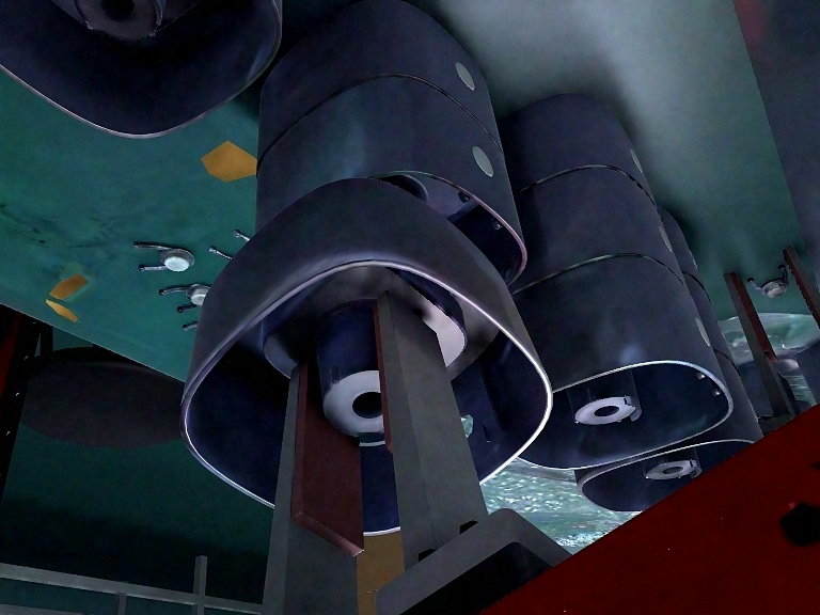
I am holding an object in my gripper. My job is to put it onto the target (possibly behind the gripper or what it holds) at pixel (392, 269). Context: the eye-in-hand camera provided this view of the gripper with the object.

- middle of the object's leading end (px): [359, 317]
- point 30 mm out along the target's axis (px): [400, 345]
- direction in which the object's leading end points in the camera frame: [-0.13, -0.58, 0.81]
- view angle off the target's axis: 53°
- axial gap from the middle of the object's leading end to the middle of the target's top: 28.3 mm
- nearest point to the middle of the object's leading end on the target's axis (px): [400, 340]
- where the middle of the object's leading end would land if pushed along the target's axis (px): [355, 243]

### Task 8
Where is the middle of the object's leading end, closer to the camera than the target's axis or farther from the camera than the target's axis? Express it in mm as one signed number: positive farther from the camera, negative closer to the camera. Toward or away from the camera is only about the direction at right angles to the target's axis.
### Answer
-15.2

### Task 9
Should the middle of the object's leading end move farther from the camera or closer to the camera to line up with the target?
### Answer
farther

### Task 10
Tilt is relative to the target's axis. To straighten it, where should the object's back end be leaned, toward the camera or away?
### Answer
It should be leaned away from the camera.

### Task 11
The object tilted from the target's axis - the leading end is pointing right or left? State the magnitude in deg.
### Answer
3° left

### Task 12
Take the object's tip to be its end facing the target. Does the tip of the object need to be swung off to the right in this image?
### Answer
Yes.

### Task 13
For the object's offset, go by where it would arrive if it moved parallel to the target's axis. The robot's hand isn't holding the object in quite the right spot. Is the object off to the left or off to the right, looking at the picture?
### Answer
It's off to the left.
